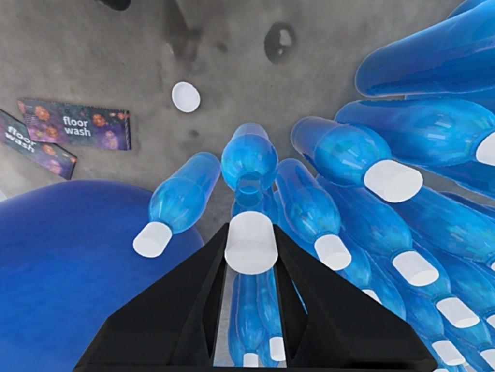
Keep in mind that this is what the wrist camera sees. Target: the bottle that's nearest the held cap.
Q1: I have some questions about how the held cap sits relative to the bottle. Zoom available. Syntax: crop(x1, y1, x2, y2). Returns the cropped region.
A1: crop(200, 160, 310, 270)
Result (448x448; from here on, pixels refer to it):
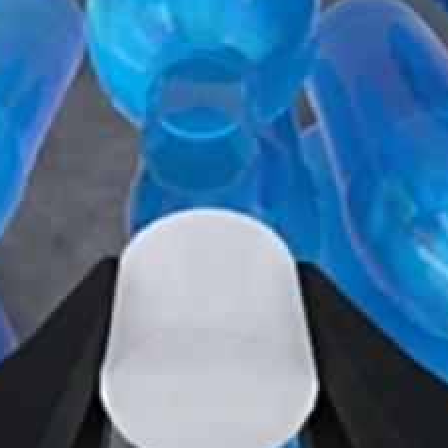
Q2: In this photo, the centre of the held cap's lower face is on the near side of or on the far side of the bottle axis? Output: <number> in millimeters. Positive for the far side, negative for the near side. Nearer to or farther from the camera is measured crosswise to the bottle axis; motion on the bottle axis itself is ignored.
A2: 5.6
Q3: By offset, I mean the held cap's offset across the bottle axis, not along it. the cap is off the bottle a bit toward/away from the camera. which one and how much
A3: away, 5.6 mm
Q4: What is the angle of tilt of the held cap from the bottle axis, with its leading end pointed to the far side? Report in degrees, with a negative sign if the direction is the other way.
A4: 0
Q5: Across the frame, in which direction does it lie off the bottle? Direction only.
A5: right
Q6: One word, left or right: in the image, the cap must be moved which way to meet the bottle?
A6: left
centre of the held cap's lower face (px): [206, 281]
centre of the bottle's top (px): [198, 150]
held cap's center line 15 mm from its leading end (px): [207, 351]
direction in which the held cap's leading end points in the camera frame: [0.01, -0.46, 0.89]
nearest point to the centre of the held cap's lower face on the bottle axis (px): [195, 255]
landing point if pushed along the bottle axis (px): [207, 173]
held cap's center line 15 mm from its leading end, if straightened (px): [206, 350]
